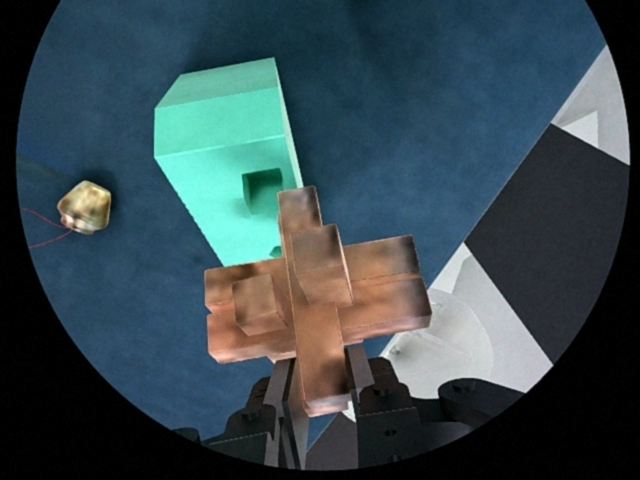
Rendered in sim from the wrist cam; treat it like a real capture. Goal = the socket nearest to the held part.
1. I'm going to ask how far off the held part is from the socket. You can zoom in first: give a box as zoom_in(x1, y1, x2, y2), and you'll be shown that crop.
zoom_in(90, 120, 450, 480)
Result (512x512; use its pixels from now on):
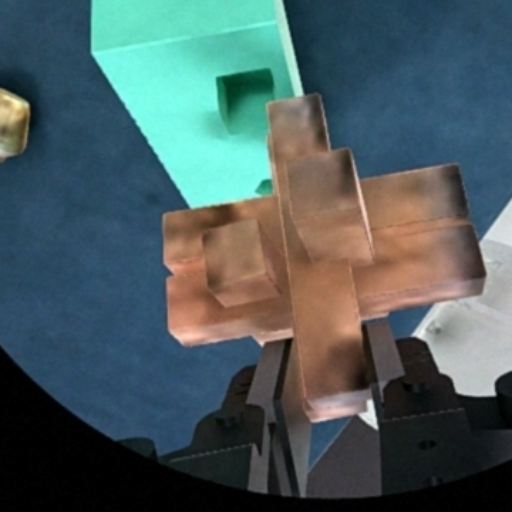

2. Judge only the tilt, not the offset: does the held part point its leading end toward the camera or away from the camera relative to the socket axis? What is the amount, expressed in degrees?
away, 1°

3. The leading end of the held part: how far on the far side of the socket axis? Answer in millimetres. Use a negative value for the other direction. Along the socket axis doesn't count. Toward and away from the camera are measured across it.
-2

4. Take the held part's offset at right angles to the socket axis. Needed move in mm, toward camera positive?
-2 mm

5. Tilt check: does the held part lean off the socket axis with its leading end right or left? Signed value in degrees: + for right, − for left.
-1

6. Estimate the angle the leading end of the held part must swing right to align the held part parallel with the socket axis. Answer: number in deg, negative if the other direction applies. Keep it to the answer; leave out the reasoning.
1
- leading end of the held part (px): (295, 126)
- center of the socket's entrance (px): (248, 103)
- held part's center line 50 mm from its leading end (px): (321, 306)
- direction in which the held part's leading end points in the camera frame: [-0.14, -0.87, 0.48]
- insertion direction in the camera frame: [-0.13, -0.87, 0.47]
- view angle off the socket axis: 56°
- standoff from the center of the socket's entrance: 10 mm
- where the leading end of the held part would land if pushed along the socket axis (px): (291, 95)
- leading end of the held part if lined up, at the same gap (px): (251, 134)
